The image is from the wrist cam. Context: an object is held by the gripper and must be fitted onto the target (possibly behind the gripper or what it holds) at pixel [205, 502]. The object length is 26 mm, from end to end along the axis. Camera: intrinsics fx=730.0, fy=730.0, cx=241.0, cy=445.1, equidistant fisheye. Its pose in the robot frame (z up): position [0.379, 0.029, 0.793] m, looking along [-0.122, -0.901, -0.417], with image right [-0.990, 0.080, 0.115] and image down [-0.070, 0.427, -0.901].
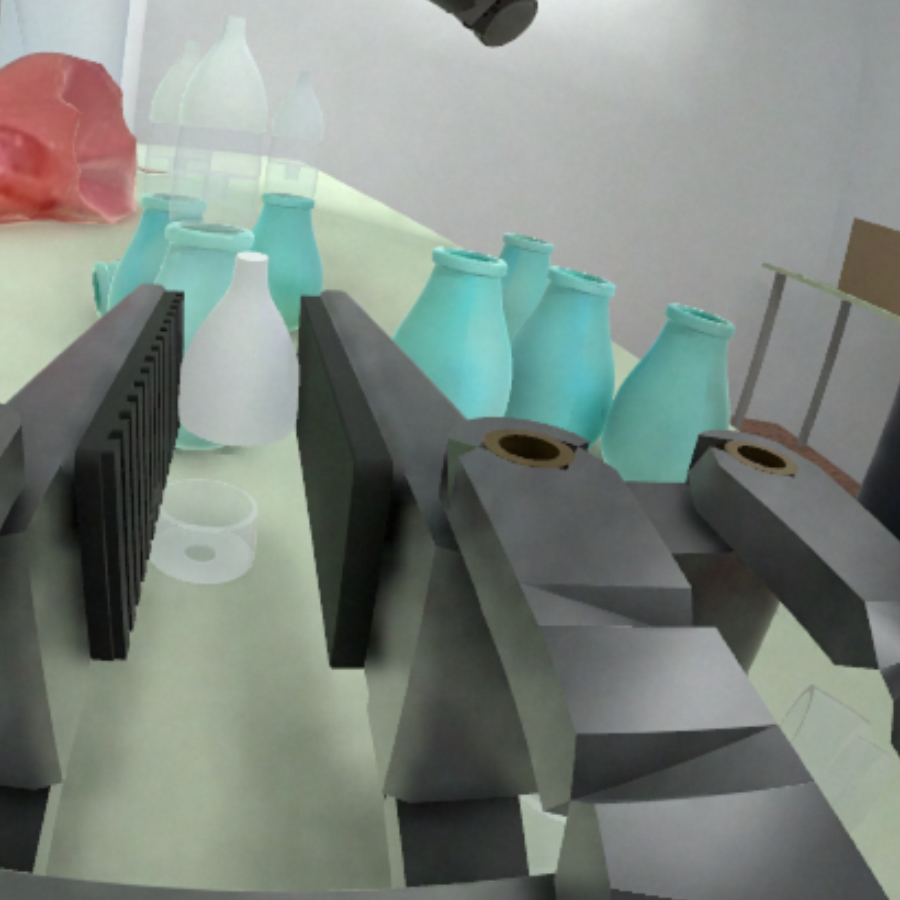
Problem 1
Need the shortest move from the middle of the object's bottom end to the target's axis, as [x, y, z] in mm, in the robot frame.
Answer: [2.7, -7.9, 0.0]
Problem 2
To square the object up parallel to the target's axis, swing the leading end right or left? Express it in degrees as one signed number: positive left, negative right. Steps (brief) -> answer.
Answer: Leading end at [236, 413]
20 mm back along its center line: [248, 295]
If it were straight, that would be at [252, 290]
The difference has a component of 2.8 px left
At about 6.79 px/mm, that's 2.8 / 6.79 = 0.4 mm
Its rear end leans asin(0.4 / 20) = 1° that way, so its leading end points right
Answer: 1
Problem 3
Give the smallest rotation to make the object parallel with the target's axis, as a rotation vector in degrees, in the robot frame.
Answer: [7, -2, 0]
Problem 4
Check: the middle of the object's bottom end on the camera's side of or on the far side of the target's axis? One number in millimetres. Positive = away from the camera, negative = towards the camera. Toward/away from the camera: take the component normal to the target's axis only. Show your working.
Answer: Leading end at [236, 413], target at [205, 502]
Gap along the axis ≈ 20.8 mm
Pushed straight on, it lands at [223, 526]
Its miss has a component of 21.7 px towards the camera
Scale that way ≈ 2.87 px/mm
Offset = 21.7 / 2.87 = 7.6 mm
Answer: -7.6
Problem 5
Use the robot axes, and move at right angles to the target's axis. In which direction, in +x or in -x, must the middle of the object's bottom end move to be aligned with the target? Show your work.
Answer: Move right ≈ -3.5 mm, along [-0.99, 0.11, 0.00]
Move away from the camera ≈ 7.6 mm, along [-0.11, -0.99, 0.00]
x: -3.5 × -0.99 + 7.6 × -0.11 = 2.6 mm
Answer: +x
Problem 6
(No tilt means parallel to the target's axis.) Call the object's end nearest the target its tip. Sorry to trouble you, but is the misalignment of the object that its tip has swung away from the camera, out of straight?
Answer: Yes
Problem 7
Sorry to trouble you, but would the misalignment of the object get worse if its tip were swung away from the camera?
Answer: Yes
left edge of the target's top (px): [152, 496]
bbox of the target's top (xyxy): [152, 477, 258, 531]
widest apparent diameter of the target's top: 107 px
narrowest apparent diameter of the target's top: 52 px
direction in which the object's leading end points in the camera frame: [-0.09, 0.84, 0.53]
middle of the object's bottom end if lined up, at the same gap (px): [217, 394]
